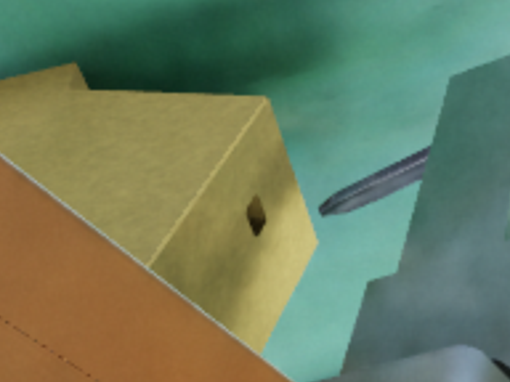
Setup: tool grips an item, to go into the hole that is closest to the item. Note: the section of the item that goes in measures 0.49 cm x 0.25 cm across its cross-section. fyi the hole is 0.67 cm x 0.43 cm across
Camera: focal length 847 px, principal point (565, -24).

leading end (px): (321, 211)
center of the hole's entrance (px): (256, 215)
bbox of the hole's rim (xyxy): [244, 191, 267, 240]
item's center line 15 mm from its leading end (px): (396, 175)
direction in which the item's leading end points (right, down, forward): [-0.89, 0.44, 0.12]
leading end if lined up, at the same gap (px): (301, 218)
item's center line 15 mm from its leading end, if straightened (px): (403, 217)
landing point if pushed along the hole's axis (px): (278, 209)

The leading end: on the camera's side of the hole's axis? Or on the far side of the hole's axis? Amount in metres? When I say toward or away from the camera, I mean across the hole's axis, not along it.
0.0070 m to the far side

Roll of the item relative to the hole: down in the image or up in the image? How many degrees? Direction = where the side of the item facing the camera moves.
Can't tell exactly from this view: probably between 7 degrees down and 48 degrees down. I'd look again from closer, or from another side.

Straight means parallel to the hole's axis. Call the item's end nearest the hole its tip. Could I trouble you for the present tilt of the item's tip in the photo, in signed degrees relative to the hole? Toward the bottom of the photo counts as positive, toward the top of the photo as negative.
+26°
